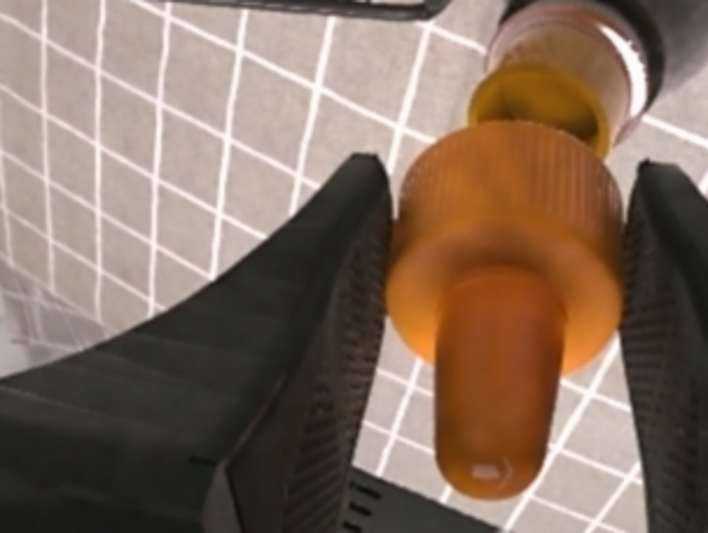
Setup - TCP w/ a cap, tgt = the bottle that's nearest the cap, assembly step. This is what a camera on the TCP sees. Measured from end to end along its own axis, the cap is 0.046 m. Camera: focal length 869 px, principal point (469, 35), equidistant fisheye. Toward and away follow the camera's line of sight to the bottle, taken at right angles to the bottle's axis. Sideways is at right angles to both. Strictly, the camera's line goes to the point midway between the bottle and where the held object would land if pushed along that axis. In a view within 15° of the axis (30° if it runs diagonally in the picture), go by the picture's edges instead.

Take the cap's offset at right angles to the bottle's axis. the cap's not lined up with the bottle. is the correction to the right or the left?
to the left
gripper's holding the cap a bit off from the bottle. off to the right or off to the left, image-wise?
to the right
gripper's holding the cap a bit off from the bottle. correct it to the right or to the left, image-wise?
to the left
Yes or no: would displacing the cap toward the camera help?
No
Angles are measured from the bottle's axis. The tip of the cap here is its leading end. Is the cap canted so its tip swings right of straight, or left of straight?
Left
